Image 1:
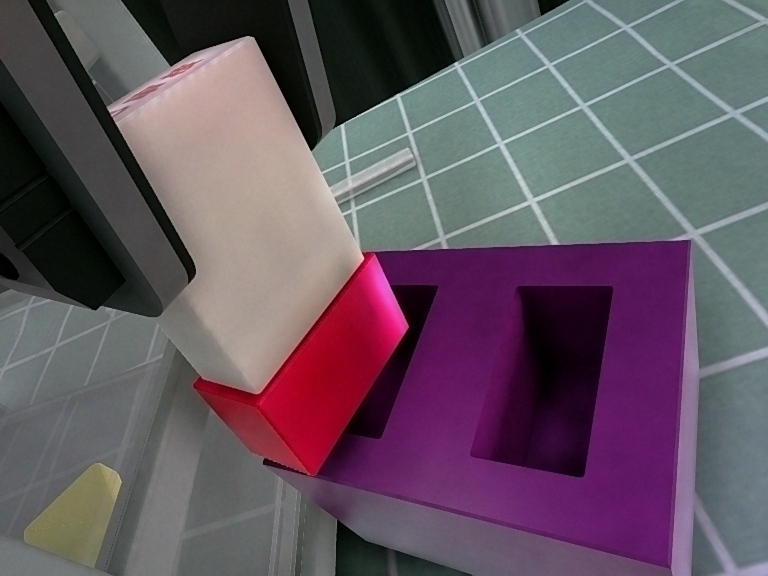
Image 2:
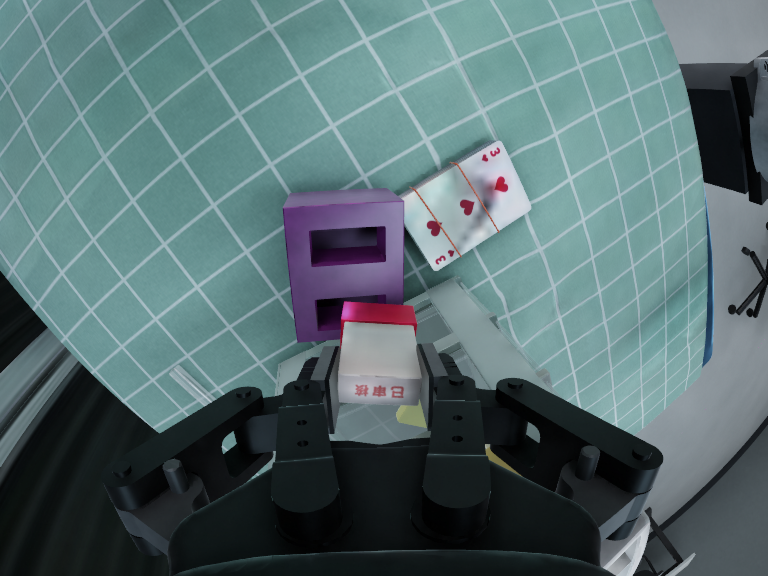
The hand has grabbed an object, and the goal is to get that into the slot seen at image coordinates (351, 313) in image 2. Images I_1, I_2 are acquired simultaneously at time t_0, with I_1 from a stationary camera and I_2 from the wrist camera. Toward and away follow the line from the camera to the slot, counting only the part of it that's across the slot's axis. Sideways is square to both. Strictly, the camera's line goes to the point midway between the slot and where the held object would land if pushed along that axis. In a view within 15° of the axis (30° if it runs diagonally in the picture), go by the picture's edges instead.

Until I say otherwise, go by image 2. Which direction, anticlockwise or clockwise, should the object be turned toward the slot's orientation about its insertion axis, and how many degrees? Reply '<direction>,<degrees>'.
anticlockwise,5
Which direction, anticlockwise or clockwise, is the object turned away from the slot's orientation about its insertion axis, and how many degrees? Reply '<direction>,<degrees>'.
clockwise,5
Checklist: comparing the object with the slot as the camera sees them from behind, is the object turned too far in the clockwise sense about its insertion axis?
Yes
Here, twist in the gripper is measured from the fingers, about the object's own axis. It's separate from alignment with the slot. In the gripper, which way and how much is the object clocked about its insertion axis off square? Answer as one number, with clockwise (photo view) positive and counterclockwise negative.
6°
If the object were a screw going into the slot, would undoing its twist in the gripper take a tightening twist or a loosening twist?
It would take a loosening twist of 6 degrees.
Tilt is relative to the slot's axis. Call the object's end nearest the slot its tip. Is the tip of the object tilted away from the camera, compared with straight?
Yes
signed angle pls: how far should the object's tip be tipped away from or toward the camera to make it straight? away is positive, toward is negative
-2°
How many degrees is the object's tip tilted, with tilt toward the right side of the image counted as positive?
8°
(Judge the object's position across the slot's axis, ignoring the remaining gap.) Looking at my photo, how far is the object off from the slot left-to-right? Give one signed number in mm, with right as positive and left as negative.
+13.4 mm
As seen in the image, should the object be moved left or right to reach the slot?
Left
